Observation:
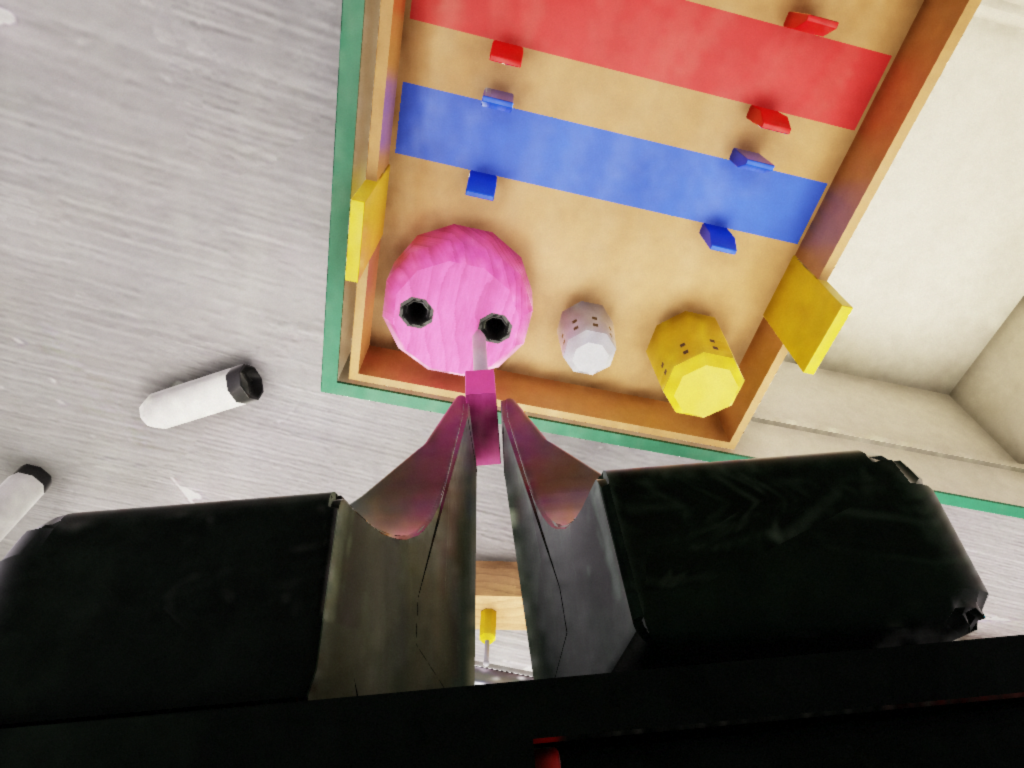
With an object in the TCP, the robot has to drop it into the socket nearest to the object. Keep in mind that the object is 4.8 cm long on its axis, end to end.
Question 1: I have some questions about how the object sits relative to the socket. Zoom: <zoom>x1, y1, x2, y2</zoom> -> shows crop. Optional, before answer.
<zoom>420, 280, 520, 380</zoom>
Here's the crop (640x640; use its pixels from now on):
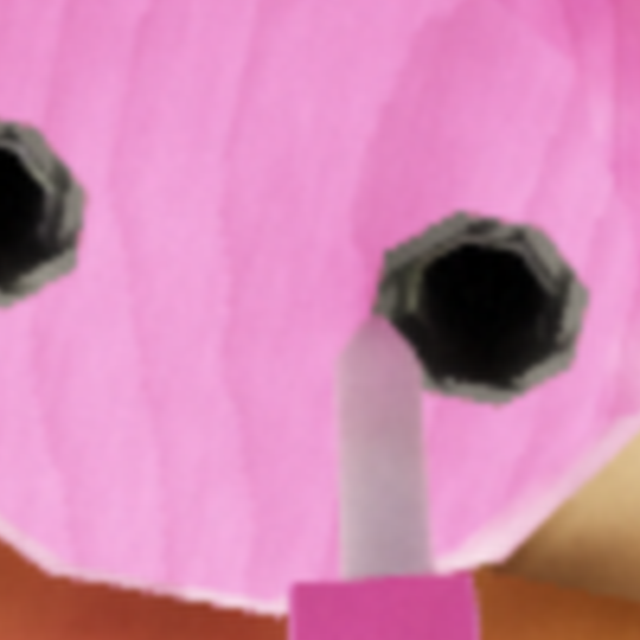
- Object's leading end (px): x=375, y=329
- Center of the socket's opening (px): x=479, y=310
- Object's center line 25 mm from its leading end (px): x=390, y=623
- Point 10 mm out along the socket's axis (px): x=472, y=417
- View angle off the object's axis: 29.4°
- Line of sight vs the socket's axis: 28.9°
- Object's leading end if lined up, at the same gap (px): x=478, y=328
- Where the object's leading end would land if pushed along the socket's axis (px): x=377, y=311
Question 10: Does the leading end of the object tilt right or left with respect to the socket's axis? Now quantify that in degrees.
Left, 4.7°
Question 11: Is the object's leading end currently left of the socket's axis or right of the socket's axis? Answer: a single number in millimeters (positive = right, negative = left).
-4.8
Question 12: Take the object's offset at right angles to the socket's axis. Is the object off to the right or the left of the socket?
It's off to the left.
